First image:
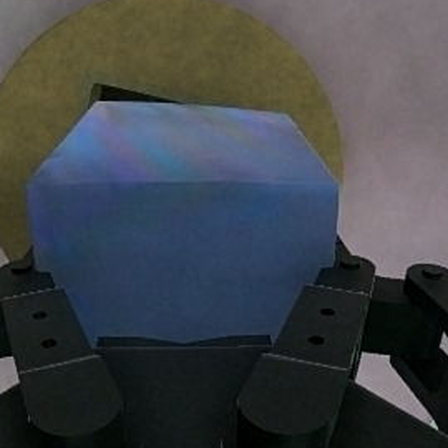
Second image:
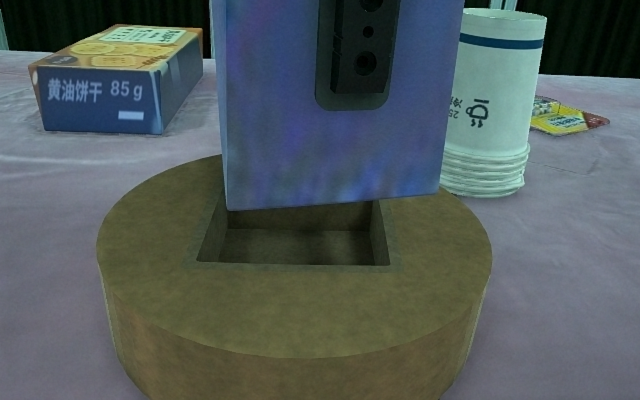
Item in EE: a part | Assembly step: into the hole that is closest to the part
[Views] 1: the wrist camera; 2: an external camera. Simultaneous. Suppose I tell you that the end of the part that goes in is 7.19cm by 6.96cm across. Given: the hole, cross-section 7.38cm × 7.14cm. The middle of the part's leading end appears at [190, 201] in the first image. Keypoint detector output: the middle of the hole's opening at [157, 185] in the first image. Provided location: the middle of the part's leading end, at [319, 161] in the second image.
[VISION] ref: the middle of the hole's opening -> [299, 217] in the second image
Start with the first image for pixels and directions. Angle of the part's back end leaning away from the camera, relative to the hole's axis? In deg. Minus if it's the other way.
+1
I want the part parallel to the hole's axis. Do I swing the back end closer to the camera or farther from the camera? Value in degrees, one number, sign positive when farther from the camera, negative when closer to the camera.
-1
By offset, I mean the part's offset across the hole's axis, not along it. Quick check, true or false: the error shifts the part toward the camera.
True
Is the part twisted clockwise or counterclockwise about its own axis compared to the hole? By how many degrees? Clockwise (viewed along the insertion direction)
11° counterclockwise
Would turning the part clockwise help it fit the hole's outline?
Yes.
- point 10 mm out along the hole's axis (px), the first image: [156, 192]
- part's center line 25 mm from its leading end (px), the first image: [190, 228]
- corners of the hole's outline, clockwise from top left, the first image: [93, 82], [262, 121], [217, 278], [64, 244]
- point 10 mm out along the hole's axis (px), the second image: [299, 196]
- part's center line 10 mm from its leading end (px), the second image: [320, 136]
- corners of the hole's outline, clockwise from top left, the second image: [225, 178], [374, 184], [396, 269], [195, 261]
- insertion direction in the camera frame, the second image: [-0.06, 0.88, 0.46]
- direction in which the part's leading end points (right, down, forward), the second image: [-0.04, 0.88, 0.47]
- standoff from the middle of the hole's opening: 31.7 mm
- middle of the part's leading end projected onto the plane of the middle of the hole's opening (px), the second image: [314, 233]
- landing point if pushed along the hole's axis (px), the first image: [190, 177]
